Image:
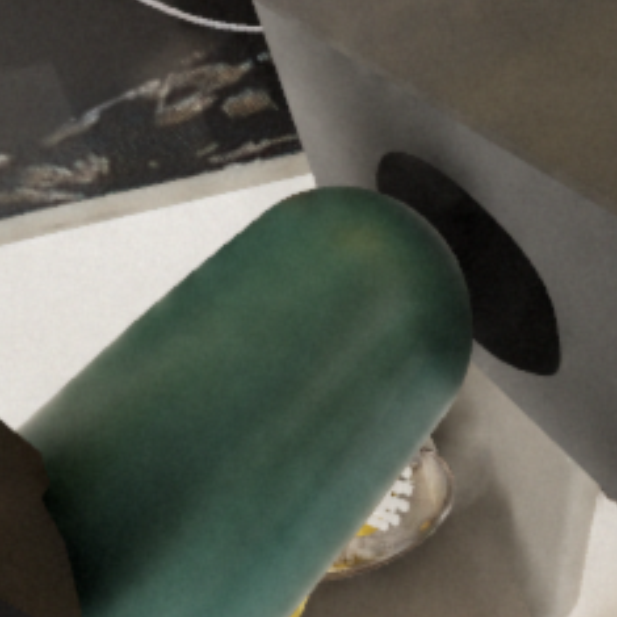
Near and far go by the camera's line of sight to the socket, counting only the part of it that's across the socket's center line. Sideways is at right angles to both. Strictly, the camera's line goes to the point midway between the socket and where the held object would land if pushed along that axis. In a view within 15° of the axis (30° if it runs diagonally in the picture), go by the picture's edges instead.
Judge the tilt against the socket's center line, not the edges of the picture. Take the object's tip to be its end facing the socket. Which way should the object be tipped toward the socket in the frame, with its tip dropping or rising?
dropping
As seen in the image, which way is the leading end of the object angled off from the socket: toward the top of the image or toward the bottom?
top
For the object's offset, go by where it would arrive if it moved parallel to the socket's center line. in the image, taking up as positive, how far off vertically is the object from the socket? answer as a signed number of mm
+5 mm
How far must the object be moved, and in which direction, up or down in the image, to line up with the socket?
5 mm down
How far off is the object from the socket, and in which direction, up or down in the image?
5 mm up
